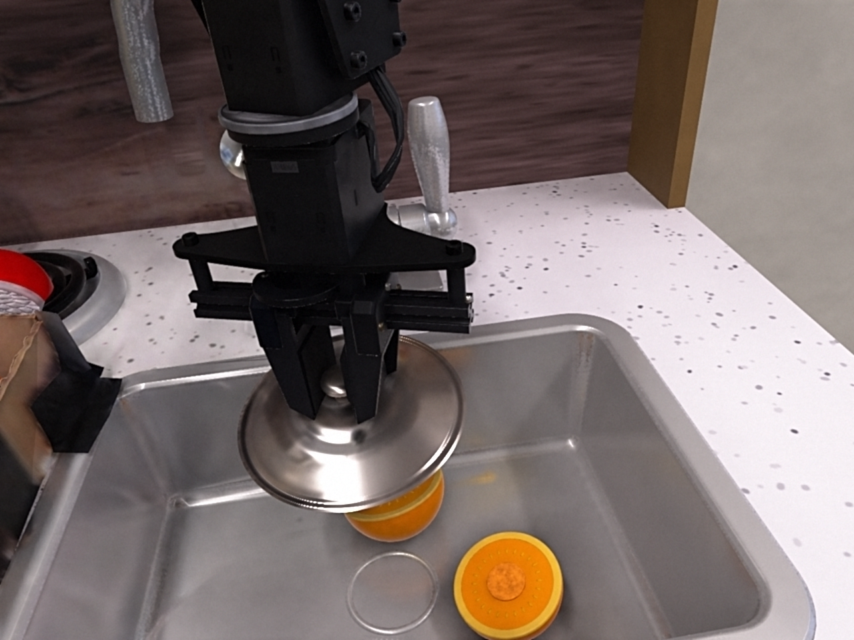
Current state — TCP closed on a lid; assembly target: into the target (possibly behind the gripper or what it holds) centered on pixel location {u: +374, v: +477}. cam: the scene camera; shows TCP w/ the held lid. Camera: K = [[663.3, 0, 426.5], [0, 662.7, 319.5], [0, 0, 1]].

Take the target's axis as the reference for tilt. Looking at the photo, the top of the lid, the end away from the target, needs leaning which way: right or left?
right
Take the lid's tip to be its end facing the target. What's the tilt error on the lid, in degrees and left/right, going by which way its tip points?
4° right
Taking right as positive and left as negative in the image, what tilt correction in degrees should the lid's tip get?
-4°
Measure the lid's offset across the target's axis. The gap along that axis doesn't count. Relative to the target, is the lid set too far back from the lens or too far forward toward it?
Too far back from the lens, 26 mm.
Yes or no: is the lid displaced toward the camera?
No
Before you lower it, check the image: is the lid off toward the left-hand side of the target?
Yes
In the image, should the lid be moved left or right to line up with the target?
Right
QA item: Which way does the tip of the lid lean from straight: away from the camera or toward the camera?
The tip leans 8° away from the camera.
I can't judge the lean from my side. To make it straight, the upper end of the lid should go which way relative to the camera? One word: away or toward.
away
